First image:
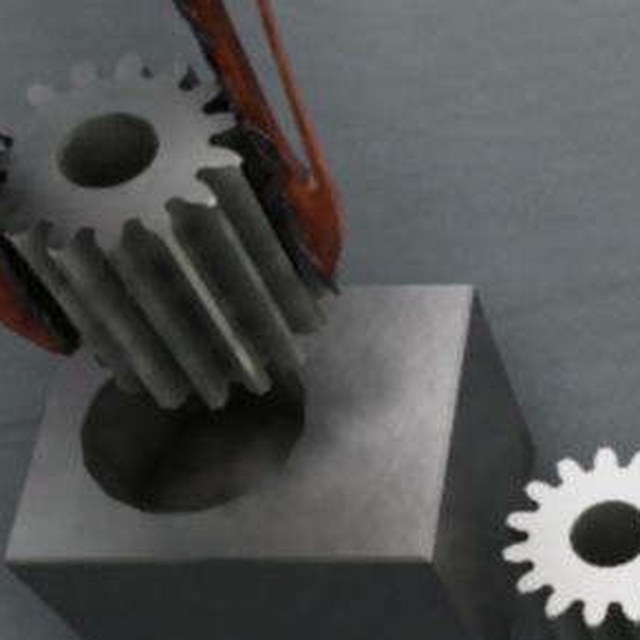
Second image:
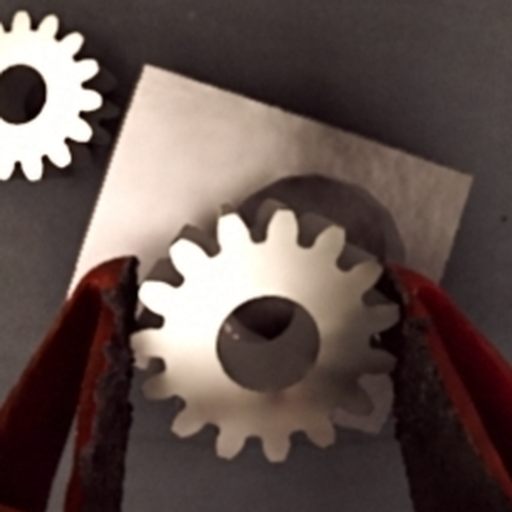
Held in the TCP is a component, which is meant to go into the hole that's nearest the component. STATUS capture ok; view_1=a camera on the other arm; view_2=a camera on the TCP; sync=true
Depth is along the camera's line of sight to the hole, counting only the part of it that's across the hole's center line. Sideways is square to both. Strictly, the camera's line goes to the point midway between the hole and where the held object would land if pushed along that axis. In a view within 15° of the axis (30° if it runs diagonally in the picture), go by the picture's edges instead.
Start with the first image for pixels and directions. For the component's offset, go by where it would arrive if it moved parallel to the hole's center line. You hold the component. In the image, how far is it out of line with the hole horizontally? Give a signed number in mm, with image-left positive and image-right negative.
-14 mm
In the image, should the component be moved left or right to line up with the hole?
Left
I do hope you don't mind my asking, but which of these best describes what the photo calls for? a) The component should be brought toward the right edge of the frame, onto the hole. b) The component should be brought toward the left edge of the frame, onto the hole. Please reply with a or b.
b
